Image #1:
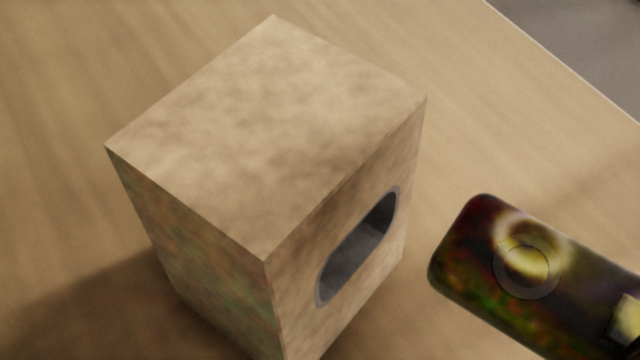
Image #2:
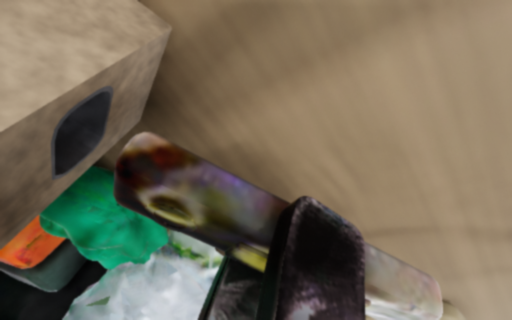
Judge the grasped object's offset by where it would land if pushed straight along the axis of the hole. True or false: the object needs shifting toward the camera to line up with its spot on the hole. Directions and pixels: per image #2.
False

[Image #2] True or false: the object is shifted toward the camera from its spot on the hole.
True

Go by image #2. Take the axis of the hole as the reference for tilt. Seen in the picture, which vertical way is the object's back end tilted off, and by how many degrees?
Up, 6°

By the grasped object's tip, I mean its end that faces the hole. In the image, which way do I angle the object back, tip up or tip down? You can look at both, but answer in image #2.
Tip up
